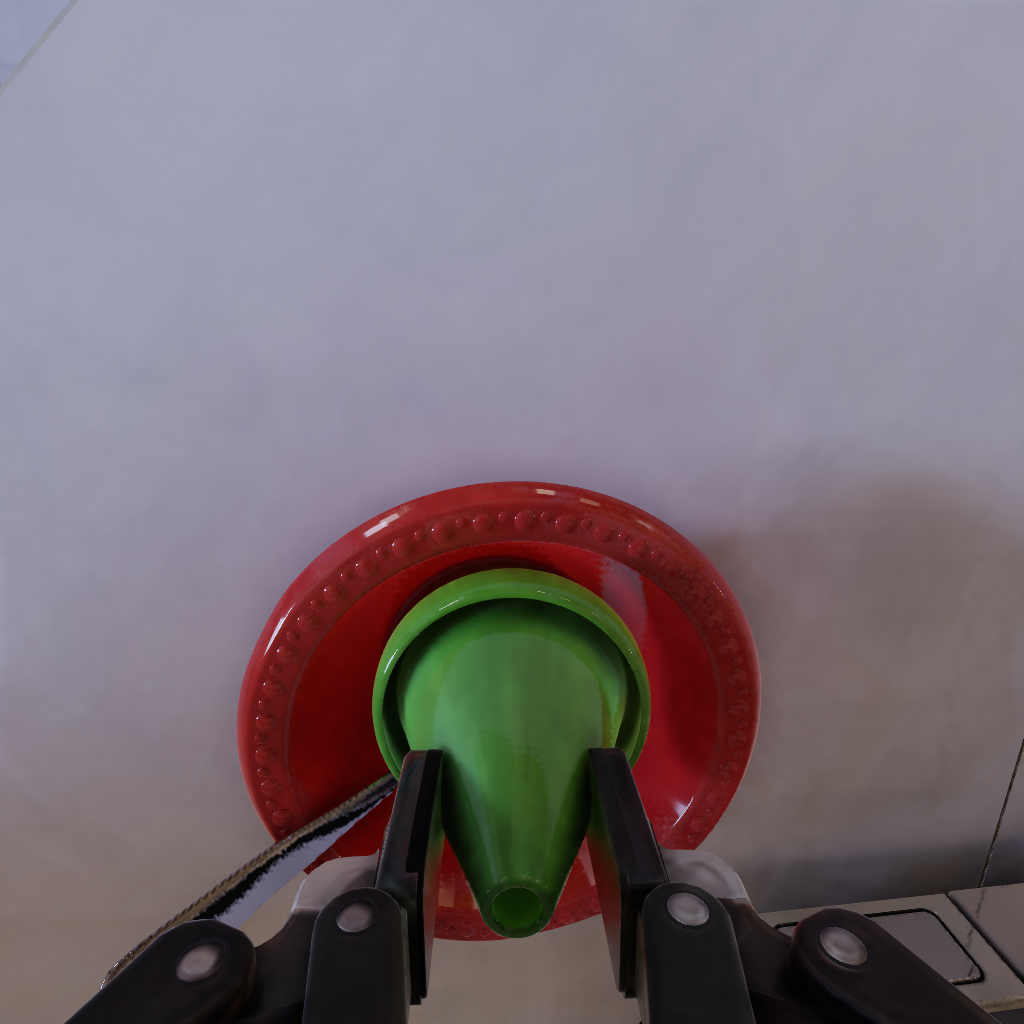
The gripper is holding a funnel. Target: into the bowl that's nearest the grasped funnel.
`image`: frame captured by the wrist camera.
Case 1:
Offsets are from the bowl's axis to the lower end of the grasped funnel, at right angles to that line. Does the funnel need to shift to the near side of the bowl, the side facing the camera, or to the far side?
far

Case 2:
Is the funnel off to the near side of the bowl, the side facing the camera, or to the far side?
near
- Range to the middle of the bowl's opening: 19.5 cm
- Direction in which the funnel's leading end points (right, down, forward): [-0.02, -0.23, 0.97]
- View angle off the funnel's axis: 29.0 deg
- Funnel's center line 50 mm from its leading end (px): [516, 826]

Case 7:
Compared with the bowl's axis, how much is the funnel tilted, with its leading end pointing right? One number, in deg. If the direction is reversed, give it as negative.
4.9
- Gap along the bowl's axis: 6 mm
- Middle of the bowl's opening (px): [512, 748]
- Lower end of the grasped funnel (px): [511, 692]

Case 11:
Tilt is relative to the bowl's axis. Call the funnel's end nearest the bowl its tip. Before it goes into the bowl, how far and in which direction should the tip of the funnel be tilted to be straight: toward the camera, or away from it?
5.0° toward the camera

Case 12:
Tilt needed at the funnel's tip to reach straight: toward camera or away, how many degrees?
Toward, 5.0°
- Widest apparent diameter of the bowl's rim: 477 px
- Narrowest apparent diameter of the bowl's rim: 400 px
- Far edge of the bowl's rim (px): [547, 923]
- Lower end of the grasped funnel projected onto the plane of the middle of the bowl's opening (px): [509, 680]
